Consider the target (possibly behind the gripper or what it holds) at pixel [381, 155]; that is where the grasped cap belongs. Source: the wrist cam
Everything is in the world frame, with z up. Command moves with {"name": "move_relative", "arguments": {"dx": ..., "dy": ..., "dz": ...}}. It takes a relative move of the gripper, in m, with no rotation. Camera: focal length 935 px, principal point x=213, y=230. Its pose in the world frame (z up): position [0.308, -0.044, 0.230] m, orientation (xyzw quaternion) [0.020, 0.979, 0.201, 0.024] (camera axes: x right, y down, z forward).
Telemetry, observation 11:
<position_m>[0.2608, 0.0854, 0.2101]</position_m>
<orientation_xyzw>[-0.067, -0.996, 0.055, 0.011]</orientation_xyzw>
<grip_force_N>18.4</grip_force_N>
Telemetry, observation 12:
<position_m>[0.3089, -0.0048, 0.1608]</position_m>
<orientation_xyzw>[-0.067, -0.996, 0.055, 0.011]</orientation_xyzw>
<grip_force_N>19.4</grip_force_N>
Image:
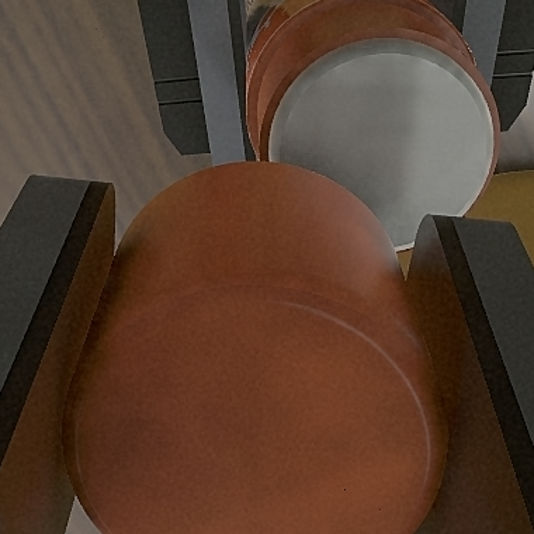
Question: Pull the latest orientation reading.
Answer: [-0.067, -0.996, 0.055, 0.011]
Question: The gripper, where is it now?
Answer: [0.3089, -0.0048, 0.1608]
